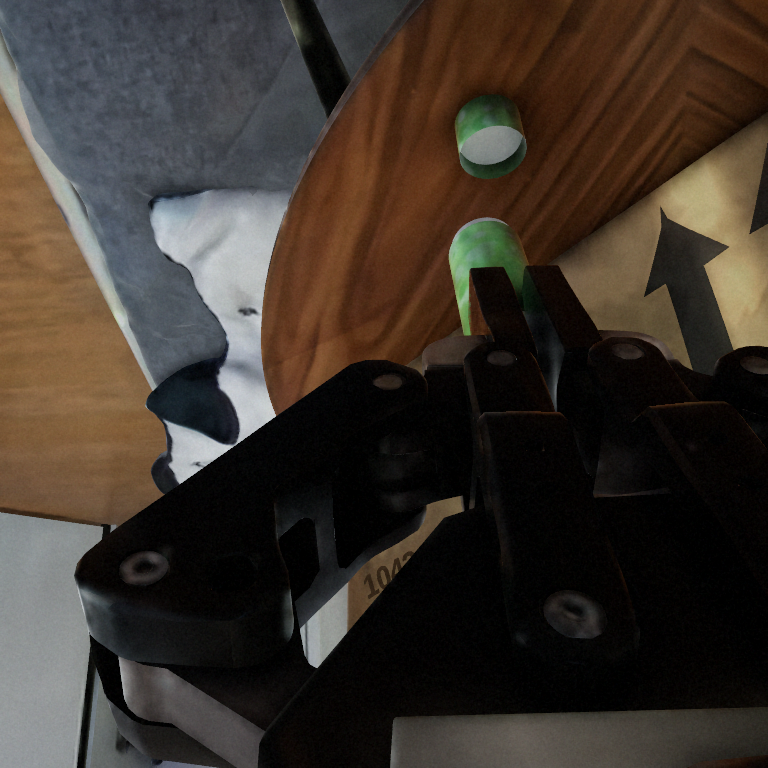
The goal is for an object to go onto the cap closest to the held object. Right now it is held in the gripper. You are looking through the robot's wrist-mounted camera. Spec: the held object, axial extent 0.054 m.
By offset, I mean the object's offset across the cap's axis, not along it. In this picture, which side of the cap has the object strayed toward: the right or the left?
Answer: It has strayed toward the left.

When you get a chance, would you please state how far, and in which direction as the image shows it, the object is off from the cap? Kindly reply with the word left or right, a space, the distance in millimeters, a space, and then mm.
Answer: left 6.7 mm

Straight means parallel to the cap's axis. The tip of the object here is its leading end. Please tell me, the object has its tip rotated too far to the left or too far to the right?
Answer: Too far to the left.

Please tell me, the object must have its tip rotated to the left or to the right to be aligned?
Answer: To the right.

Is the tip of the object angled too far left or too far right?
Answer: Too far left

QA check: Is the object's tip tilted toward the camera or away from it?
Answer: The tip is tilted 18° away from the camera.
